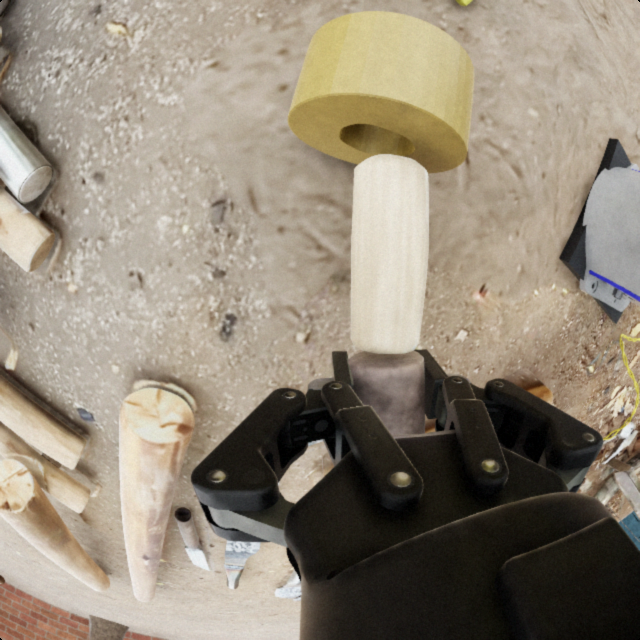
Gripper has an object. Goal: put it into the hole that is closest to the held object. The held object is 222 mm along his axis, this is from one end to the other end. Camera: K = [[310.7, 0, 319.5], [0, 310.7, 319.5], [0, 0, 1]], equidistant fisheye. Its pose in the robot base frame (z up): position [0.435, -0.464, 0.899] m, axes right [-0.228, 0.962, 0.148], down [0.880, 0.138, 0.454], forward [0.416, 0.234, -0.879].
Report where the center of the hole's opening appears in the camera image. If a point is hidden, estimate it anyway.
(376, 141)
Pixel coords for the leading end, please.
(388, 164)
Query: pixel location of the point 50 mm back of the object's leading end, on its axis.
(391, 261)
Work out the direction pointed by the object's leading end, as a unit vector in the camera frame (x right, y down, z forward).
[0.00, -0.99, -0.11]
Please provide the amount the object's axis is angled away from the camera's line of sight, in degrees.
68 degrees
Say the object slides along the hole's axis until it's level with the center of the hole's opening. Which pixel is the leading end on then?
(392, 141)
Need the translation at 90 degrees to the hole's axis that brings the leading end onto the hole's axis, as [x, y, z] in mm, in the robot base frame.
[1.5, -6.5, -6.9]
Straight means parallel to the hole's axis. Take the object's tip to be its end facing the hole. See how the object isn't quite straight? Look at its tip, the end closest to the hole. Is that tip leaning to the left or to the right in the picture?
Left
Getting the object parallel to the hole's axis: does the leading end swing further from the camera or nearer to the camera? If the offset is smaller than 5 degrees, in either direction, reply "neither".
neither
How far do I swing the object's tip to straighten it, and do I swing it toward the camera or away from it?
3°, toward the camera
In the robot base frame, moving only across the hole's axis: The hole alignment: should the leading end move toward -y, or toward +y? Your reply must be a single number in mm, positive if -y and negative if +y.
6.5
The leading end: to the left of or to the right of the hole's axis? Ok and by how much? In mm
right, 8.4 mm
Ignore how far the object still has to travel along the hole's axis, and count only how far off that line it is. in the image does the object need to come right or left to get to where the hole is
left
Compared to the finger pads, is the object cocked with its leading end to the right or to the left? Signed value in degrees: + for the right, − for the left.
0
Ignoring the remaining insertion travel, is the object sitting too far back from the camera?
No.
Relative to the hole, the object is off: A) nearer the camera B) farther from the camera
A
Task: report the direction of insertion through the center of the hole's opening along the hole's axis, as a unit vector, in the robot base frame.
[-0.97, 0.02, -0.24]
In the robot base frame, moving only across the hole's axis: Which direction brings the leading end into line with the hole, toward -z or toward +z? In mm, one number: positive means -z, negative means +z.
6.9
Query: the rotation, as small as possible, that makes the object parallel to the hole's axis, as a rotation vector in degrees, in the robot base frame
[3, 7, -11]
